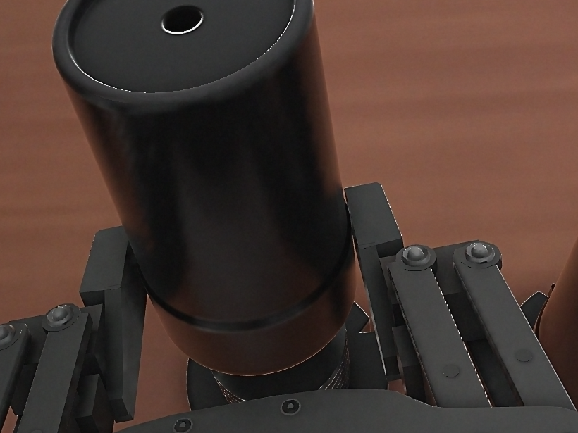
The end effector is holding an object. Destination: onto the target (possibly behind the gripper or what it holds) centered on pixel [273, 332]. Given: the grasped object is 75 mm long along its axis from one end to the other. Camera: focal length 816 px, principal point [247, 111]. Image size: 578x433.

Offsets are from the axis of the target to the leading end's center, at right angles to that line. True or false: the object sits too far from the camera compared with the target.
False
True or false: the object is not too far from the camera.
True
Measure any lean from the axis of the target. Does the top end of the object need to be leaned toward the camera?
Yes
